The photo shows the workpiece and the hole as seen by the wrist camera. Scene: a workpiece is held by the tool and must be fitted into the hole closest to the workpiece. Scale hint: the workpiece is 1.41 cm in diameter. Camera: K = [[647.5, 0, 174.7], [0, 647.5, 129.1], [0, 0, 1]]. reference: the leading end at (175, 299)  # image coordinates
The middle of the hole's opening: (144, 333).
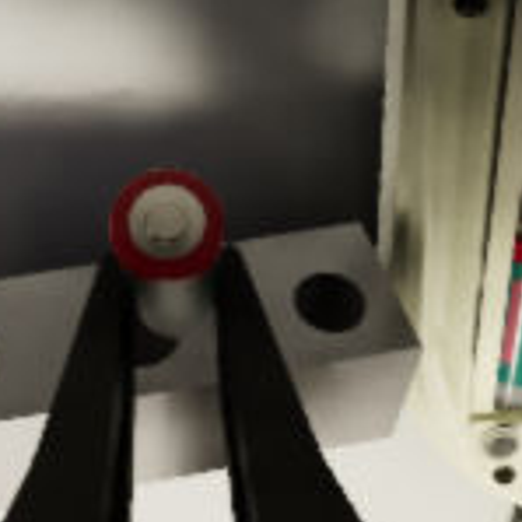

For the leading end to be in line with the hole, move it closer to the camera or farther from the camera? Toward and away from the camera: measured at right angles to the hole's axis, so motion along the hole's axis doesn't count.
farther
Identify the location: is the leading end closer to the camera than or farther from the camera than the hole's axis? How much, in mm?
7 mm closer
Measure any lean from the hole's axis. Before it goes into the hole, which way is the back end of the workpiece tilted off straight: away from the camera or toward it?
The back end is tilted 24° toward the camera.
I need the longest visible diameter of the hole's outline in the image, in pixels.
73
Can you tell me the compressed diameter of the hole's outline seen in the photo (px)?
64
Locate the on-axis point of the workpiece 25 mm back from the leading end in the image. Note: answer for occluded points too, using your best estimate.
(171, 268)
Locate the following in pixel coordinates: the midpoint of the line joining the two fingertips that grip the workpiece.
(172, 264)
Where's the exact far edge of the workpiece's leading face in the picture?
(170, 262)
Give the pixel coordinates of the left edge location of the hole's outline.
(108, 337)
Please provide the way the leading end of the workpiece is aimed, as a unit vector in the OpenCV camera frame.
[0.02, 0.43, 0.90]
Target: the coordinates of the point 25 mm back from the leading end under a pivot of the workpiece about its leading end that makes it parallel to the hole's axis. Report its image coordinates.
(167, 208)
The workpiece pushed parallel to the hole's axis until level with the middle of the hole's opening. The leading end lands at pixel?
(180, 358)
